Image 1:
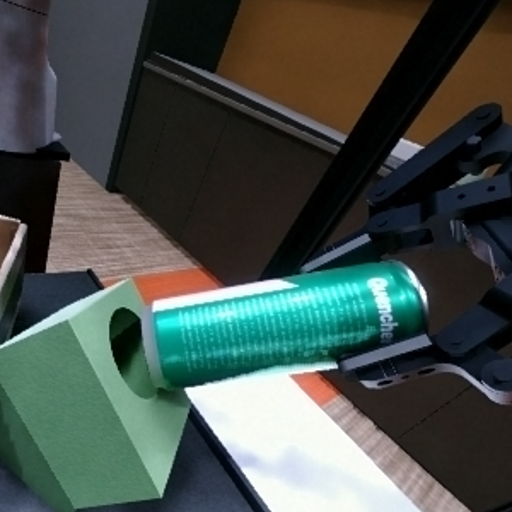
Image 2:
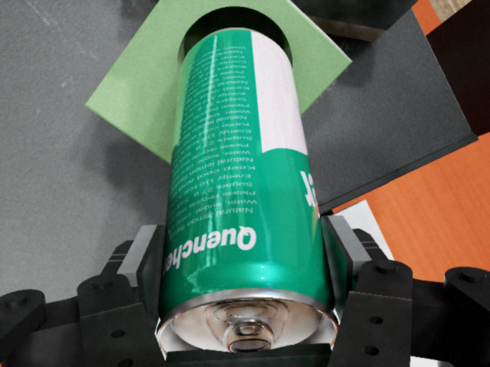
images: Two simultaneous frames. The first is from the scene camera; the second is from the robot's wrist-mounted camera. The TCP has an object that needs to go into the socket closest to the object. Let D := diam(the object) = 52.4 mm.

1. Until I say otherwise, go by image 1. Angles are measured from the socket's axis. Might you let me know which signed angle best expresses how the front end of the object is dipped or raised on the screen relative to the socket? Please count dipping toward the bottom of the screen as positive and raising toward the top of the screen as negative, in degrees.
-10°
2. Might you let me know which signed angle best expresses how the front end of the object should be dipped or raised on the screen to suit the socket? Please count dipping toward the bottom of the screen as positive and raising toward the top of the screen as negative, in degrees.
+10°
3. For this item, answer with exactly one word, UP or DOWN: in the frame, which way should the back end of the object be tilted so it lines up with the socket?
UP
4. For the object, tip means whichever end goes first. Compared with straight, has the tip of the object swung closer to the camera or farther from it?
closer
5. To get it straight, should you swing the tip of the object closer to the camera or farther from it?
farther
